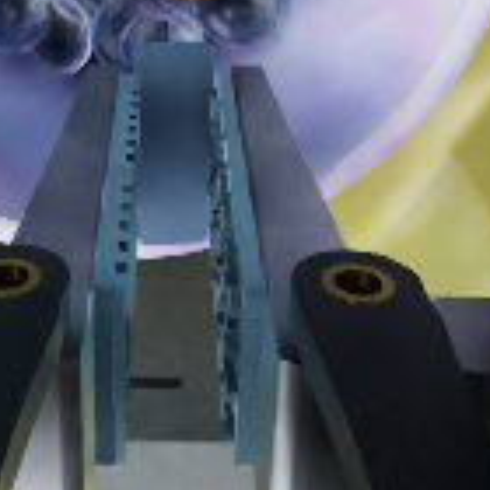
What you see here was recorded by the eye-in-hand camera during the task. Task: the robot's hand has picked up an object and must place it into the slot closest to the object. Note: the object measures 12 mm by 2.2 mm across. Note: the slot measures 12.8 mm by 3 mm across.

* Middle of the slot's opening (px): (147, 382)
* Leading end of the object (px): (171, 243)
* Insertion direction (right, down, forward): [0.00, 0.91, 0.42]
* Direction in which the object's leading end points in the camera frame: [0.02, 0.91, 0.42]
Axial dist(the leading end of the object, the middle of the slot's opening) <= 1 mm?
No
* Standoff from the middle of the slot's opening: 35 mm
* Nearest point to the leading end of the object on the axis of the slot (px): (152, 219)
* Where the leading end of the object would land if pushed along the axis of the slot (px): (164, 409)
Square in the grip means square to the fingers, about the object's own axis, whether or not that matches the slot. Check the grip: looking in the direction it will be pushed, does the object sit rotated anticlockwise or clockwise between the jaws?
It sits rotated anticlockwise between the jaws.
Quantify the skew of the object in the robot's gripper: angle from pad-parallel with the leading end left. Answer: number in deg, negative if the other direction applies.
0
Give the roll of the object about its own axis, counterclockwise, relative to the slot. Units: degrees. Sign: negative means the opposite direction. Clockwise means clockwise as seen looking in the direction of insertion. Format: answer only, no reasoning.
6
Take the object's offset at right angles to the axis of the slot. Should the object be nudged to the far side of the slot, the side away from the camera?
Yes
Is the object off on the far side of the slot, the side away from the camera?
No
